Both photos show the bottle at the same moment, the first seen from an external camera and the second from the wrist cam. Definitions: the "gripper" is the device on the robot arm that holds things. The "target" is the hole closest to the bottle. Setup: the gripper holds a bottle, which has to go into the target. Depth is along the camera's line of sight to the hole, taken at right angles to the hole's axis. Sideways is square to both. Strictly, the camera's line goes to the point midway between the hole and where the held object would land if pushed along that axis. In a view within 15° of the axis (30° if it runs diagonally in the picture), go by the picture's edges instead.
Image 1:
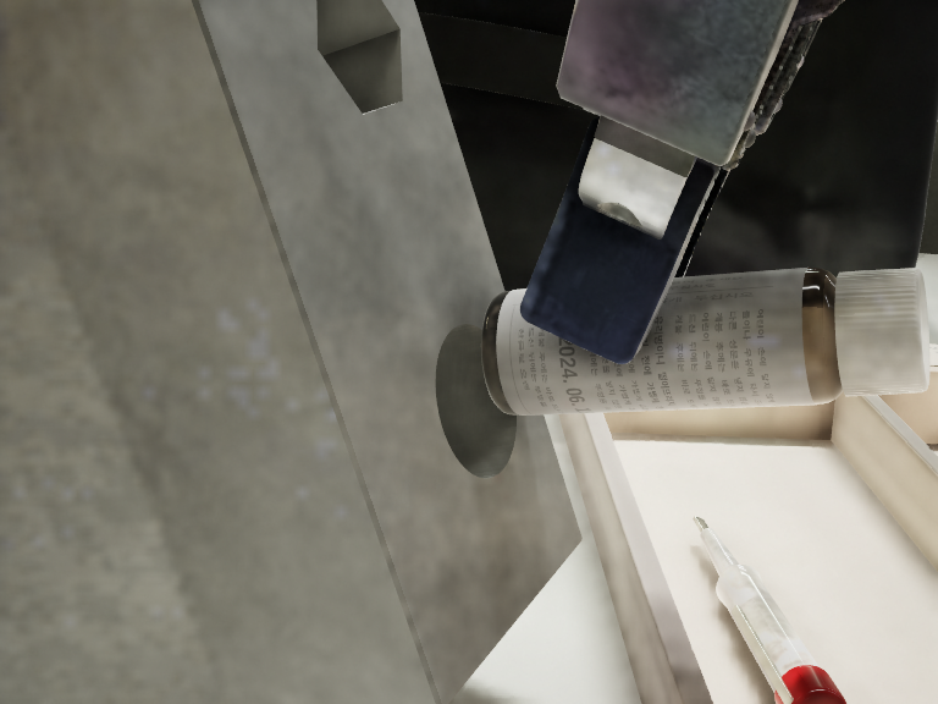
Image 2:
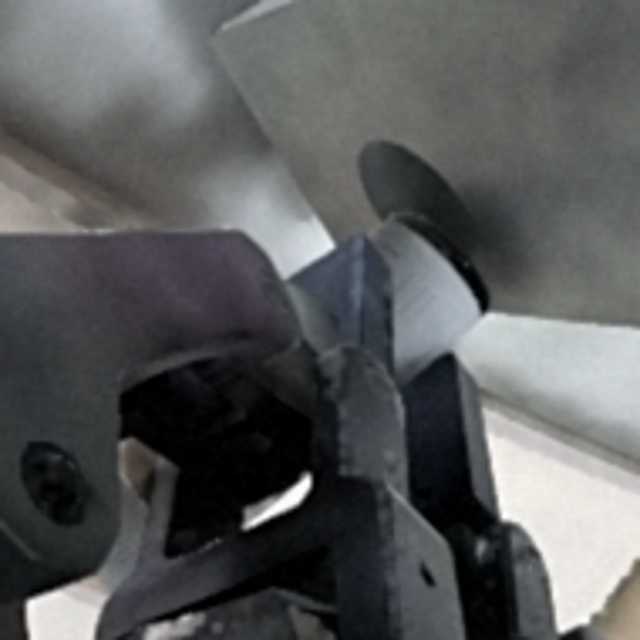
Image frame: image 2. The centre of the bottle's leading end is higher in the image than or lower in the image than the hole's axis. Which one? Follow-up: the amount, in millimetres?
lower, 9.8 mm
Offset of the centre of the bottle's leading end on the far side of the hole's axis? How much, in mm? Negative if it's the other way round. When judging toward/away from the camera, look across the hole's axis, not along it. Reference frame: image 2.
-2.5
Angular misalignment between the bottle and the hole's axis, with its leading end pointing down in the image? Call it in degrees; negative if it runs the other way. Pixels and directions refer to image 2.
-1
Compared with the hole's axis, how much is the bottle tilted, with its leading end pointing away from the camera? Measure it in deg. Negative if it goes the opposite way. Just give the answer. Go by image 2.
-10
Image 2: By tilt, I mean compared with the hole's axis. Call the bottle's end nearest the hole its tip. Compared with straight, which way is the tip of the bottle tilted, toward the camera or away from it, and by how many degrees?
Toward the camera, 10°
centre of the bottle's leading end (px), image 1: (501, 353)
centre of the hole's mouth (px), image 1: (477, 400)
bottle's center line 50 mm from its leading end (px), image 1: (764, 338)
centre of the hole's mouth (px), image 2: (416, 209)
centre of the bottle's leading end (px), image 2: (445, 258)
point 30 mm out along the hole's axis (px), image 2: (289, 314)
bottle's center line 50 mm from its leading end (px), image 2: (220, 455)
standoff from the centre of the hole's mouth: 3.3 mm
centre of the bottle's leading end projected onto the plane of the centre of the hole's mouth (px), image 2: (458, 246)
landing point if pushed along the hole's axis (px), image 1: (486, 356)
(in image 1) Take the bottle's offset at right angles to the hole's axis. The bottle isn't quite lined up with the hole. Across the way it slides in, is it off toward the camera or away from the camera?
away
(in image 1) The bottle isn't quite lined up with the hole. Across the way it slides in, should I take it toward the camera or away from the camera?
toward
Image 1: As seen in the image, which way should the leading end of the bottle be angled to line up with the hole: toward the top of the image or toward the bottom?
bottom
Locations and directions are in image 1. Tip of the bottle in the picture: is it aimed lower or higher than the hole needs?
higher
